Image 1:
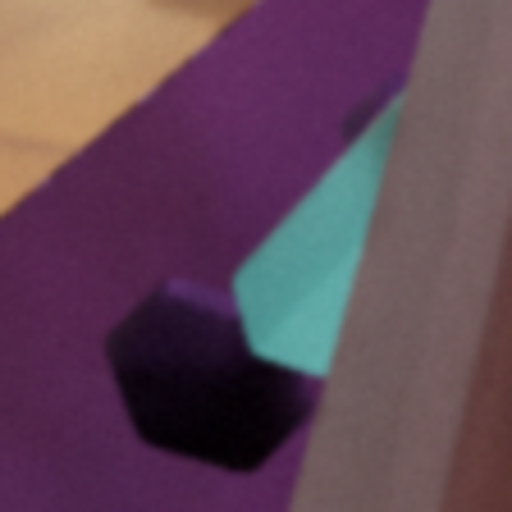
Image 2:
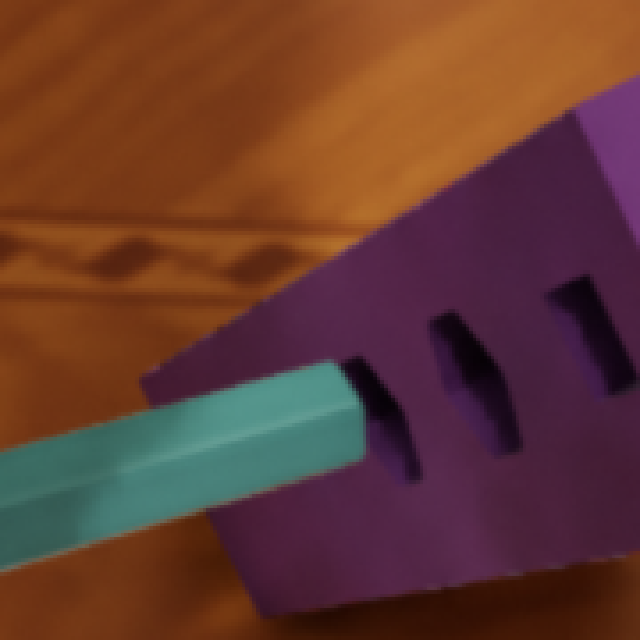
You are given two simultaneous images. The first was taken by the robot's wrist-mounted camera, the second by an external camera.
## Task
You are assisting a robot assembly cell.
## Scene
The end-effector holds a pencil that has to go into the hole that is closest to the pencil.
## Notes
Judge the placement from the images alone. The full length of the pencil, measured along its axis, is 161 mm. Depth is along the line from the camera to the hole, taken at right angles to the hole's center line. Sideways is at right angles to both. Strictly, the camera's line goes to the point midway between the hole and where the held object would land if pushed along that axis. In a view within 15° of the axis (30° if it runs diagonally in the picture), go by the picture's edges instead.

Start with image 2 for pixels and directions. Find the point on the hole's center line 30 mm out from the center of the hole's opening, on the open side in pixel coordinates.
[134, 559]
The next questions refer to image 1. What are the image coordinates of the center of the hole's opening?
[209, 374]
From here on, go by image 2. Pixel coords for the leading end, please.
[339, 413]
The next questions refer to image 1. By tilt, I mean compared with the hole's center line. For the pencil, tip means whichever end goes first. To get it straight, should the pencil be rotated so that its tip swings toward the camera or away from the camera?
Toward the camera
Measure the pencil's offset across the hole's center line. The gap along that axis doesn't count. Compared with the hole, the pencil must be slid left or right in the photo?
Left
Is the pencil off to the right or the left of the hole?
It's off to the right.
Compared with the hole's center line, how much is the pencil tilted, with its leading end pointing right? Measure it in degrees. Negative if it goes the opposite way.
-7
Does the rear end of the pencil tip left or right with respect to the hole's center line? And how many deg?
7° right
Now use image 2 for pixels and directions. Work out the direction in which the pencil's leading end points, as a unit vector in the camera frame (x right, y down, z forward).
[0.77, -0.28, 0.57]
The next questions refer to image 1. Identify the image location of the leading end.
[301, 304]
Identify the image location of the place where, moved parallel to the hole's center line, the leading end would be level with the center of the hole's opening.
[245, 402]
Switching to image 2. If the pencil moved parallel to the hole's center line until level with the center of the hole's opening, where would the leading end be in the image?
[457, 354]
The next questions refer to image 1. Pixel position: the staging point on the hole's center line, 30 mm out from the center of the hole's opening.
[370, 80]
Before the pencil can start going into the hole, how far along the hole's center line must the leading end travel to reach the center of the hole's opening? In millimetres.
11 mm
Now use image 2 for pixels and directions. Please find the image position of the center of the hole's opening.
[474, 385]
